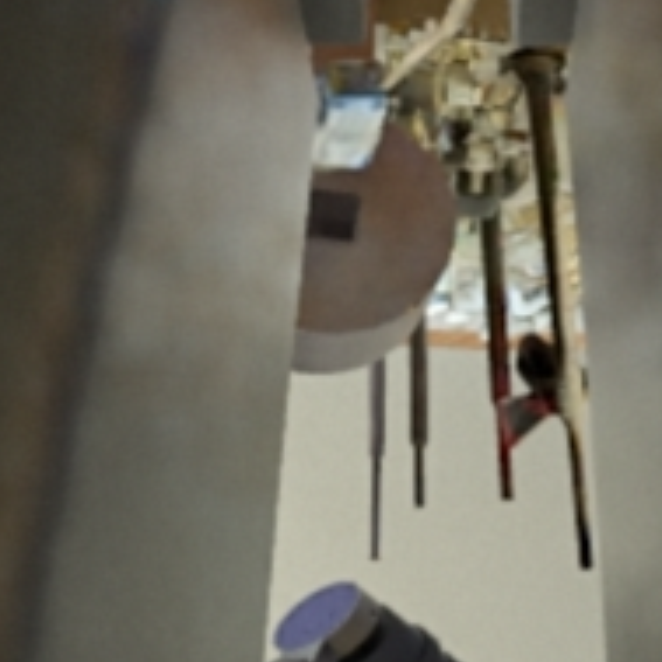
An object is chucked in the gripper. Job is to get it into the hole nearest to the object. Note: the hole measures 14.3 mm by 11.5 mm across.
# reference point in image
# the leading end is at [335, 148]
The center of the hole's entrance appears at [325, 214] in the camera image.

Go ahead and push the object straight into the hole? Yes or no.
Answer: No. Roll the object 16° clockwise, as seen from its rear end. Shift the object 3.4 mm to the near side. Then guide it straight in.
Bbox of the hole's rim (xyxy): [286, 185, 362, 243]
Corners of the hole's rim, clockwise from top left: [292, 185], [362, 194], [358, 243], [286, 234]
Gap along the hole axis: 27.1 mm
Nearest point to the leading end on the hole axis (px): [334, 164]
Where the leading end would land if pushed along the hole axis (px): [326, 199]
